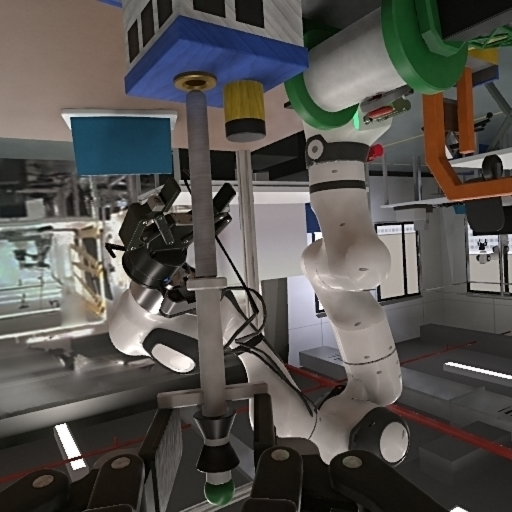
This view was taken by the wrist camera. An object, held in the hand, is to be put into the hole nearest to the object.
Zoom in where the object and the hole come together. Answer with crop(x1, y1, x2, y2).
crop(130, 60, 240, 170)
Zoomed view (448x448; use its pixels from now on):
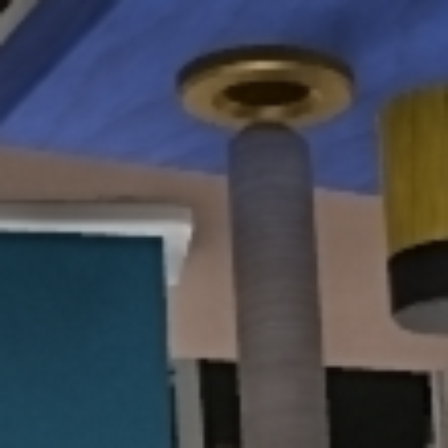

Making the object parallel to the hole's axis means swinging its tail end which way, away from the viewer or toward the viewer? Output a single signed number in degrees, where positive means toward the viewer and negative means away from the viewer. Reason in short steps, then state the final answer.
If it were straight, the object would be seen about 71° from end-on
It's seen about 64° from end-on
Its tail end leans 71 - 64 = 7° toward the viewer, so its leading end points away from the viewer
=> -7

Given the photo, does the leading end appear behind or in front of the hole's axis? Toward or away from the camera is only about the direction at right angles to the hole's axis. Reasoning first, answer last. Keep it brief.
Leading end at [267, 130], hole at [267, 100]
Gap along the axis ≈ 3.7 mm
Pushed straight in, it lands at [264, 91]
Its miss has a component of 9.4 px toward the viewer
Scale that way ≈ 3.88 px/mm
Offset = 9.4 / 3.88 = 2.4 mm
=> in front

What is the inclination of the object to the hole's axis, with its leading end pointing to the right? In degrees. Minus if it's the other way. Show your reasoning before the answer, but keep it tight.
Leading end at [267, 130]
20 mm back along its center line: [279, 336]
If it were straight, that would be at [281, 343]
The difference has a component of 1.9 px to the left
At about 10.66 px/mm, that's 1.9 / 10.66 = 0.2 mm
Its tail end leans asin(0.2 / 20) = 1° that way, so its leading end points to the right
=> 1
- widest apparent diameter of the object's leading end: 79 px
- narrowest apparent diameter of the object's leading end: 36 px
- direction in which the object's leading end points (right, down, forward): [-0.07, -0.99, 0.08]
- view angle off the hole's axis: 70°
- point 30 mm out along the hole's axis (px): [289, 414]
